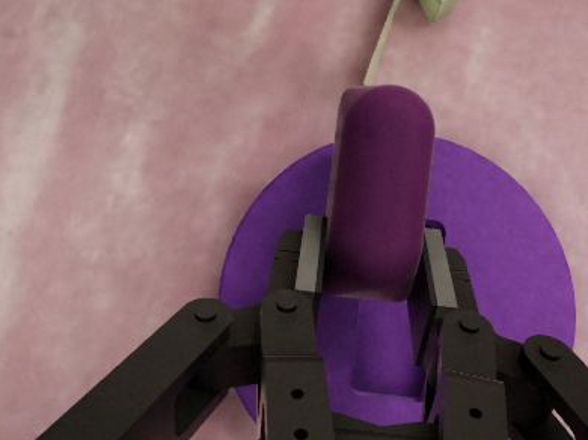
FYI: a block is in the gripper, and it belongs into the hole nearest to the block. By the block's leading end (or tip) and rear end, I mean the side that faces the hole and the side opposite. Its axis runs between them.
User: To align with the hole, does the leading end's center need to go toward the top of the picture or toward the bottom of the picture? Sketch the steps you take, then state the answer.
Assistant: Leading end at [369, 198], hole at [399, 305]
Gap along the axis ≈ 23.6 mm
Pushed straight in, it lands at [362, 210]
Its miss has a component of 94.8 px toward the top of the picture
Scale that way ≈ 2.76 px/mm
Offset = 94.8 / 2.76 = 34.3 mm
=> Down
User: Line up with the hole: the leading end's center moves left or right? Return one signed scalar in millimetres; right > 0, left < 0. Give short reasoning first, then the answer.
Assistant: Leading end at [369, 198], hole at [399, 305]
Gap along the axis ≈ 23.6 mm
Pushed straight in, it lands at [362, 210]
Its miss has a component of 35.6 px left
Scale that way ≈ 2.75 px/mm
Offset = 35.6 / 2.75 = 12.9 mm
=> +12.9
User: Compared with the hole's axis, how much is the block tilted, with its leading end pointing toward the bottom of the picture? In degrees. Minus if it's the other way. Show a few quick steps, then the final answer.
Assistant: Leading end at [369, 198]
30 mm back along its center line: [381, 187]
If it were straight, that would be at [382, 179]
The difference has a component of 8.3 px toward the bottom of the picture
At about 3.51 px/mm, that's 8.3 / 3.51 = 2.4 mm
Its rear end leans asin(2.4 / 30) = 5° that way, so its leading end points toward the top of the picture
=> -5
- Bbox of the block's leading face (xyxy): [316, 98, 421, 301]
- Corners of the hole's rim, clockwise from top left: [369, 211], [447, 221], [429, 404], [348, 394]
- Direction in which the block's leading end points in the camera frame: [-0.03, 0.08, 1.00]
